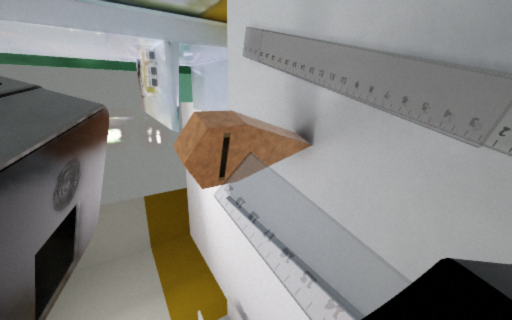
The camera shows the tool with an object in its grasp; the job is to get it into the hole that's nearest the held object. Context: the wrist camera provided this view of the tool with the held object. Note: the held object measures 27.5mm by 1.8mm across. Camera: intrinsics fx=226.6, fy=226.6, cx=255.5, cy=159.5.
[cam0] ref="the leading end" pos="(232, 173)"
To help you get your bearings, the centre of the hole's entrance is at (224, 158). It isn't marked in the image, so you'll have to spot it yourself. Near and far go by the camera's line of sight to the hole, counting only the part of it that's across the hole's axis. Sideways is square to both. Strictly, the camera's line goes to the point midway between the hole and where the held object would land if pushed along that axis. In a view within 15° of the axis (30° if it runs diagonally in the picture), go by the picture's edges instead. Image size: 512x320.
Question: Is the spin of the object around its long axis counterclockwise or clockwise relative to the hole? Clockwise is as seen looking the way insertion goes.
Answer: clockwise
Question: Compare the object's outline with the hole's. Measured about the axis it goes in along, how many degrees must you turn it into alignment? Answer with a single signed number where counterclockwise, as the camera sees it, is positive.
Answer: +41 degrees
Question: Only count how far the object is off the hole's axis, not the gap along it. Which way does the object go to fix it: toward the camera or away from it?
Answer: Away from the camera, 16 mm.
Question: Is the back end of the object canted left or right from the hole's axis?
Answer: right
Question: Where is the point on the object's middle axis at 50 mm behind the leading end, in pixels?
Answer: (309, 252)
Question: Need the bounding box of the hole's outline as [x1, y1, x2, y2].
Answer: [219, 137, 229, 177]
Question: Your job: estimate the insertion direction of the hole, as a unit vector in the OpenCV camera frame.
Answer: [-0.50, -0.54, 0.68]
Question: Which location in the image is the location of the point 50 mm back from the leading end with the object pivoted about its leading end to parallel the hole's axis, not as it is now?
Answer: (298, 261)
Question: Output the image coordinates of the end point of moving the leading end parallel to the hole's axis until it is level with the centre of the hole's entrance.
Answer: (210, 143)
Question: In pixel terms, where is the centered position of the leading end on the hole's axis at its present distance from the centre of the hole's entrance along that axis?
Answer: (247, 188)
